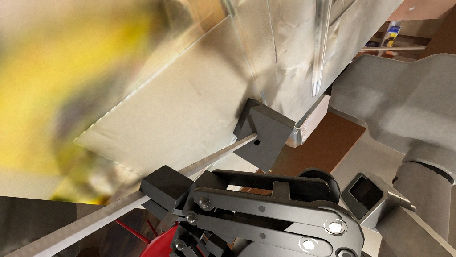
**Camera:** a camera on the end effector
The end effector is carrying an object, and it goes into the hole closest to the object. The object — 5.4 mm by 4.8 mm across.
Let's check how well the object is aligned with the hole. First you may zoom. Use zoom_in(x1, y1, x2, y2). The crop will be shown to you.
zoom_in(200, 80, 300, 180)
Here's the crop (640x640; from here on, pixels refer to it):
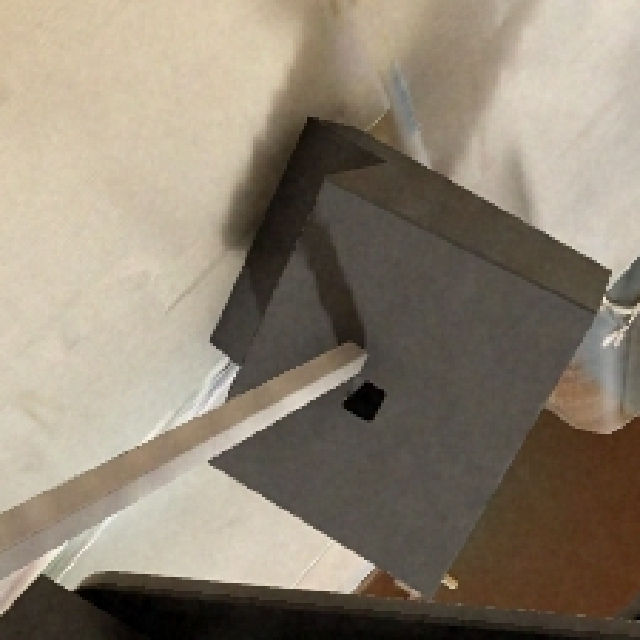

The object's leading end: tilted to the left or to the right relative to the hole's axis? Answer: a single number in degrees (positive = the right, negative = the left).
5

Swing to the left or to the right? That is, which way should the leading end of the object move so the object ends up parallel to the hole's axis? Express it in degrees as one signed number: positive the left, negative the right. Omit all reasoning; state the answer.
5

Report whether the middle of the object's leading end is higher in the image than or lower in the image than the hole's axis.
Higher

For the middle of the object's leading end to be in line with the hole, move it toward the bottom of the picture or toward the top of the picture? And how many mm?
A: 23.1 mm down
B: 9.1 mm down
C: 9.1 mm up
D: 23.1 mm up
B

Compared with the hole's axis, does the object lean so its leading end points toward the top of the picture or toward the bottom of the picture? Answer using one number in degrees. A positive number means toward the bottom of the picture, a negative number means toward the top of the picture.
1

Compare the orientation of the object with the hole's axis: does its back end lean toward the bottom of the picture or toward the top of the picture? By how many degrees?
1° up

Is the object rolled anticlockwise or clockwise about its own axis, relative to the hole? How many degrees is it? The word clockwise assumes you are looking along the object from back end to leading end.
0°

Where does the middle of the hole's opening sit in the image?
x=363, y=399

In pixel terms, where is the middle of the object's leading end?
x=352, y=357

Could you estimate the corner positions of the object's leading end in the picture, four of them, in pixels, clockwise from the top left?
x=348, y=340, x=368, y=352, x=357, y=375, x=336, y=363

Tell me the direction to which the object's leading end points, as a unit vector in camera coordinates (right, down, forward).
[0.49, -0.15, 0.86]

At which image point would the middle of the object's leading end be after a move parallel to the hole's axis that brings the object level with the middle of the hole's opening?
x=356, y=354

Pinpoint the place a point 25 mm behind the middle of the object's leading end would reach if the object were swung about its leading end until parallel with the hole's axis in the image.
x=314, y=389
